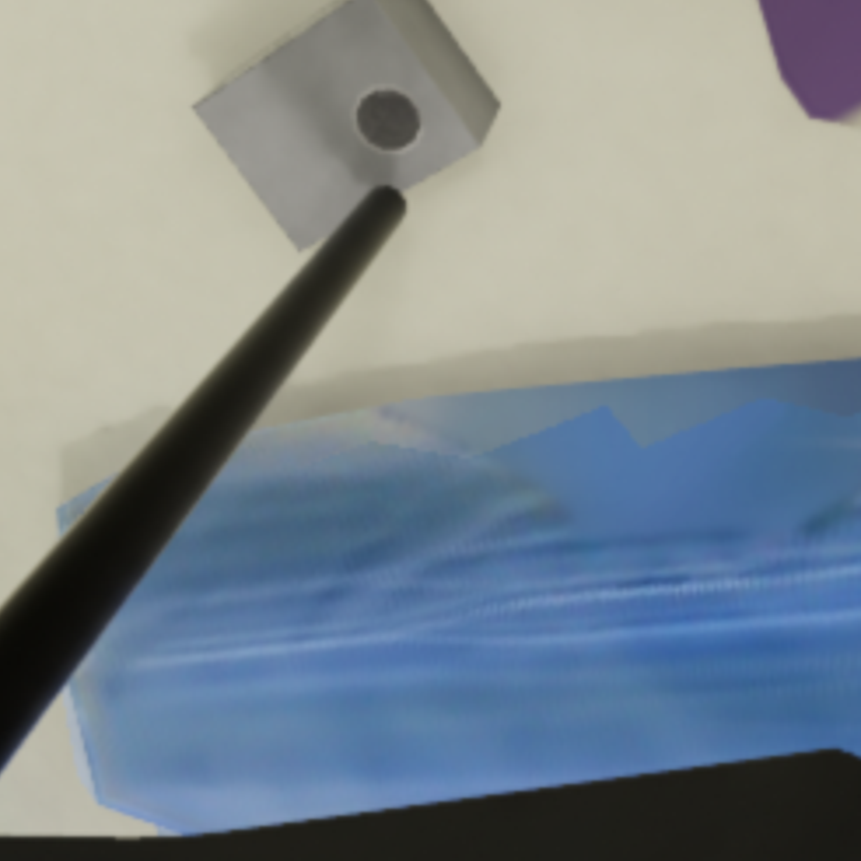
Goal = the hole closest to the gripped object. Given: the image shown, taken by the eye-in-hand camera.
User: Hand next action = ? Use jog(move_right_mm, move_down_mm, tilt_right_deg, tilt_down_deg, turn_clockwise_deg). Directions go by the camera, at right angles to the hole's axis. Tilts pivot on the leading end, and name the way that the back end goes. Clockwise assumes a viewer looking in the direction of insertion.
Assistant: jog(-2.6, -13.6, -2, 10, 0)
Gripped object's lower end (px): (385, 207)
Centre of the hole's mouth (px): (387, 120)
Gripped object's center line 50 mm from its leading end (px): (318, 289)
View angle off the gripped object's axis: 20°
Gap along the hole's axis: 11 mm
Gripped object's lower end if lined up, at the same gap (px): (373, 141)
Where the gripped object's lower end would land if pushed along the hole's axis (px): (398, 183)
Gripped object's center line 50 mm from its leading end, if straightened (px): (308, 337)
